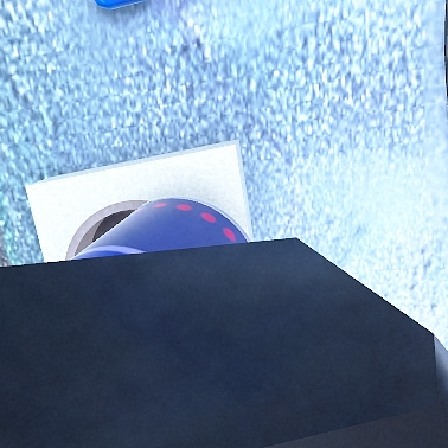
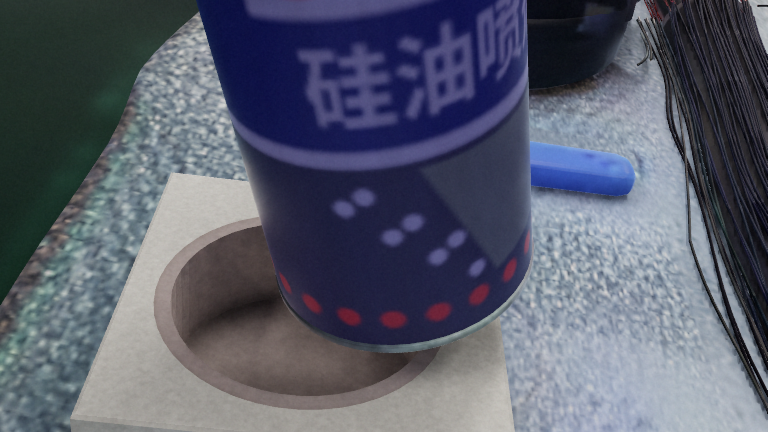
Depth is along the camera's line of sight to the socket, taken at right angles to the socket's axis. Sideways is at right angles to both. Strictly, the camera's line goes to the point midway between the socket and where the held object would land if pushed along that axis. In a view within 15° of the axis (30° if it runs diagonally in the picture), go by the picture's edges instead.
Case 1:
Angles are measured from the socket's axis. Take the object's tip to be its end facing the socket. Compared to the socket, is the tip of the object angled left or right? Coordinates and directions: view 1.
Right.

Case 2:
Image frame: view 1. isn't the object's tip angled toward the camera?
yes

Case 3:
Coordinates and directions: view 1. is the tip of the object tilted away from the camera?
no

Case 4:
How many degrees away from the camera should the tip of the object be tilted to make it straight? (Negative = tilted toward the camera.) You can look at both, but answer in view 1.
13.9°

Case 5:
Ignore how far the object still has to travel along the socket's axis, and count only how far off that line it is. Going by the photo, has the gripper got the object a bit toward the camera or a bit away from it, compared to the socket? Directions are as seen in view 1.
A bit toward the camera, 20.5 mm.

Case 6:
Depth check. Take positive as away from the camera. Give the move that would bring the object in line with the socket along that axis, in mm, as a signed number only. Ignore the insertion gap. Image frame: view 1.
+20.5

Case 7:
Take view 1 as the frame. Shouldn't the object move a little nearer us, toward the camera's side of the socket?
No

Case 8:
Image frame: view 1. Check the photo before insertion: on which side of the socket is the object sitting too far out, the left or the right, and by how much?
The right, 15.1 mm
